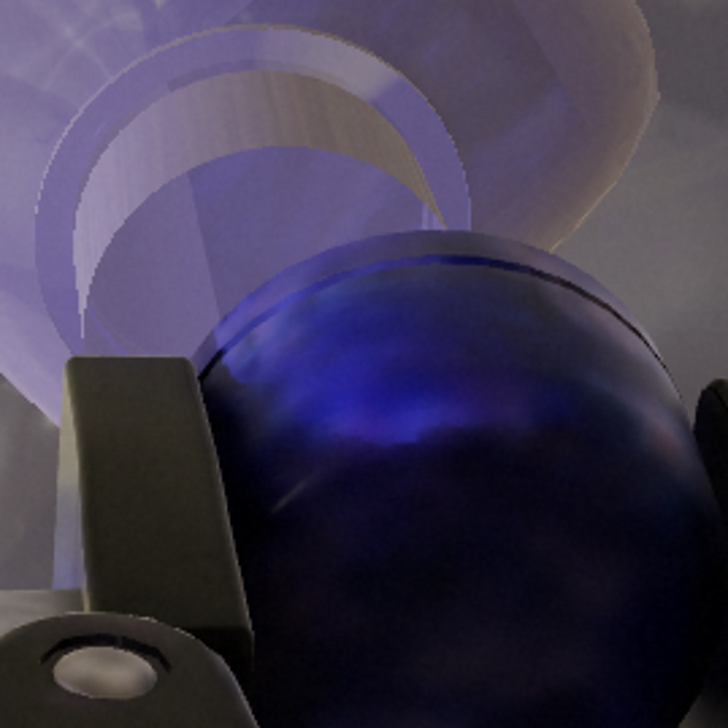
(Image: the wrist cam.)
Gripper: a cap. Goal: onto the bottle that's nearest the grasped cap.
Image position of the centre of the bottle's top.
[276, 329]
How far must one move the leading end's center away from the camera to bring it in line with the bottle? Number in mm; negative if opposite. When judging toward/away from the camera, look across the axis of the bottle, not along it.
0.2
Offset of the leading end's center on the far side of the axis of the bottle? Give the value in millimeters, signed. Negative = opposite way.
-0.2
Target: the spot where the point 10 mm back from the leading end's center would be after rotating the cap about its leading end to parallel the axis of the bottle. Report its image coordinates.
[443, 537]
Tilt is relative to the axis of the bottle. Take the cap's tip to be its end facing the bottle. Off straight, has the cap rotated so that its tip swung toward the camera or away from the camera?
Toward the camera
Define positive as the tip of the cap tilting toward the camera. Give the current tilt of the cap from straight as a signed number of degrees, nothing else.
4
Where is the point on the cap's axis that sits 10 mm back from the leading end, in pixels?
[437, 551]
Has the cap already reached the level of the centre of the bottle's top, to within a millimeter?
no
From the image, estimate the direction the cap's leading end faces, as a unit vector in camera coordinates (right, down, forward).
[0.03, -0.52, 0.85]
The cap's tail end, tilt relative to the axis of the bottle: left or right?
left
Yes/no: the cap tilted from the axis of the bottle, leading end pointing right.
yes
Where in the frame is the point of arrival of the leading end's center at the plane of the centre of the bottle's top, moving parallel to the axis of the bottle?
[360, 300]
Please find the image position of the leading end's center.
[416, 460]
